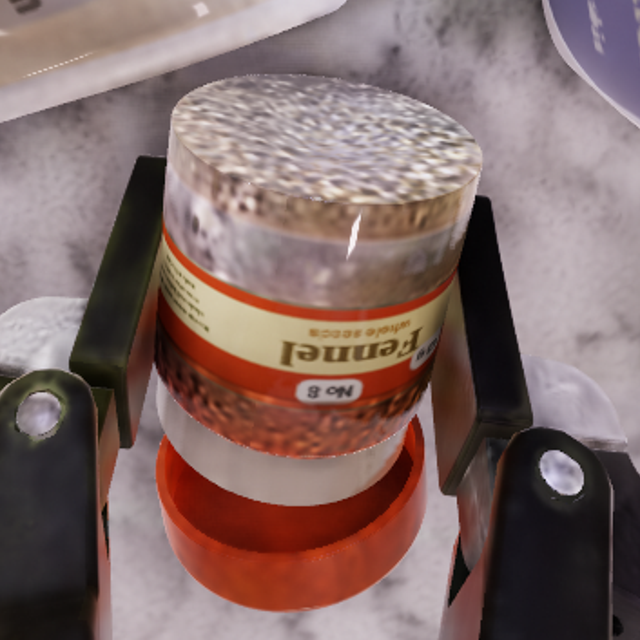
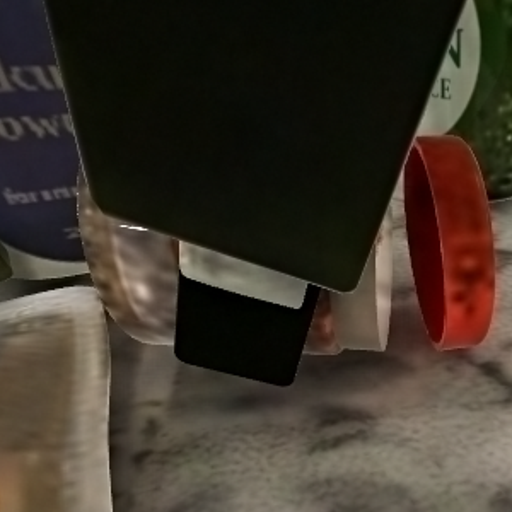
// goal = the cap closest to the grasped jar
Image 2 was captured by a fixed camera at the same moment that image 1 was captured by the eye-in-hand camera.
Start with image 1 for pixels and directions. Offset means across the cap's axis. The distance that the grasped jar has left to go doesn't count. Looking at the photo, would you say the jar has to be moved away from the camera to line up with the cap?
No
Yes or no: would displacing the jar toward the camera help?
Yes
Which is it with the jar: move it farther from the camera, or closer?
Move it closer to the camera, 0.7 mm.
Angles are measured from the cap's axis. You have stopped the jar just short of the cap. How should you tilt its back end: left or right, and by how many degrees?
Left, 14°
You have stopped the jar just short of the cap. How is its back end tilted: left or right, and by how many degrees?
Right, 14°
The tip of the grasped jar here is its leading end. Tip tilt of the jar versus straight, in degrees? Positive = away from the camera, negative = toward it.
+4°
